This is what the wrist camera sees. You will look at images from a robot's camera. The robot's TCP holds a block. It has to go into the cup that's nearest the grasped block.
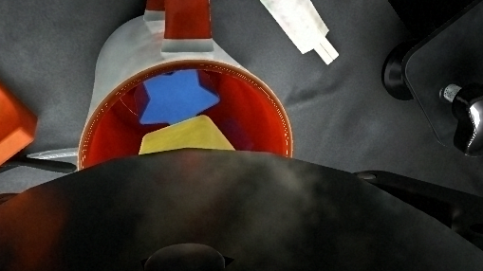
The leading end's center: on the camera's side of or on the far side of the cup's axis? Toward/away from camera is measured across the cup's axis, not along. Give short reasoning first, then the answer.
Leading end at (190,164), cup at (190,164)
Gap along the axis ≈ 12.2 mm
Pushed straight in, it lands at (185,149)
Its miss has a component of 15.2 px towards the camera
Scale that way ≈ 2.11 px/mm
Offset = 15.2 / 2.11 = 7.2 mm
=> Camera's side
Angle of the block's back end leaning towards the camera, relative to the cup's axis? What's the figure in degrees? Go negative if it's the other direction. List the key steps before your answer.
Leading end at (190,164)
10 mm back along its center line: (190,174)
If it were straight, that would be at (194,176)
The difference has a component of 3.8 px towards the camera
At about 2.28 px/mm, that's 3.8 / 2.28 = 1.7 mm
Its back end leans asin(1.7 / 10) = 10° that way, so its leading end points away from the camera
=> 10
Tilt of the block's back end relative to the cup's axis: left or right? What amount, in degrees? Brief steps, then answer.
Leading end at (190,164)
10 mm back along its center line: (190,174)
If it were straight, that would be at (194,176)
The difference has a component of 3.3 px left
At about 2.7 px/mm, that's 3.3 / 2.7 = 1.2 mm
Its back end leans asin(1.2 / 10) = 7° that way, so its leading end points right
=> Left, 7°
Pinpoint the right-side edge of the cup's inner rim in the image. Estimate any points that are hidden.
(283,132)
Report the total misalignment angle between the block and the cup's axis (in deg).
12°
